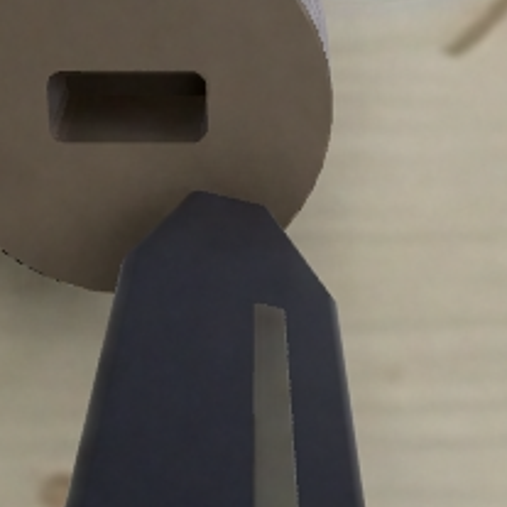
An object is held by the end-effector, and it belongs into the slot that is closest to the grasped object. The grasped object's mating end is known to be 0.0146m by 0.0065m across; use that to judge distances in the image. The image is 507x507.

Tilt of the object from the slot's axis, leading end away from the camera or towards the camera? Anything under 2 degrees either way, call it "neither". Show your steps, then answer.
If it were straight, the object would be seen about 20° from end-on
It's seen about 21° from end-on
Its back end leans 21 - 20 = 1° away from the camera, so its leading end points towards the camera
Final answer: neither
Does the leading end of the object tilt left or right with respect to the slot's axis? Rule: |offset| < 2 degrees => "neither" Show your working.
Leading end at [228, 209]
50 mm back along its center line: [216, 447]
If it were straight, that would be at [212, 435]
The difference has a component of 5.8 px right
At about 13.57 px/mm, that's 5.8 / 13.57 = 0.4 mm
Its back end leans asin(0.4 / 50) = 0° that way
Final answer: neither
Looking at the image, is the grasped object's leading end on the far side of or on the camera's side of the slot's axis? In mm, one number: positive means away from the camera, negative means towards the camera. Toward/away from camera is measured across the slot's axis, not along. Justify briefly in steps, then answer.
Leading end at [228, 209], slot at [127, 107]
Gap along the axis ≈ 4.6 mm
Pushed straight in, it lands at [229, 193]
Its miss has a component of 69.3 px away from the camera
Scale that way ≈ 9.7 px/mm
Offset = 69.3 / 9.7 = 7.1 mm
Final answer: 7.1
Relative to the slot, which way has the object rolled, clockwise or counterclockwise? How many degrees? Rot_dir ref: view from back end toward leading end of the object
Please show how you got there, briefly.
Across its leading end, its midline runs from [184, 198] to [271, 219]
Matched to the slot, that would run from [183, 209] to [272, 209]
So it's rolled about 15° clockwise
Final answer: Clockwise, 15 degrees
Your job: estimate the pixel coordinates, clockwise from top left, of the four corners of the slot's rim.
[45, 71], [206, 71], [207, 142], [49, 143]
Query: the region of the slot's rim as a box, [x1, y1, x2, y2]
[45, 71, 207, 143]
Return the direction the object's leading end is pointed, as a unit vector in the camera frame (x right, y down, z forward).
[-0.09, -0.40, 0.91]
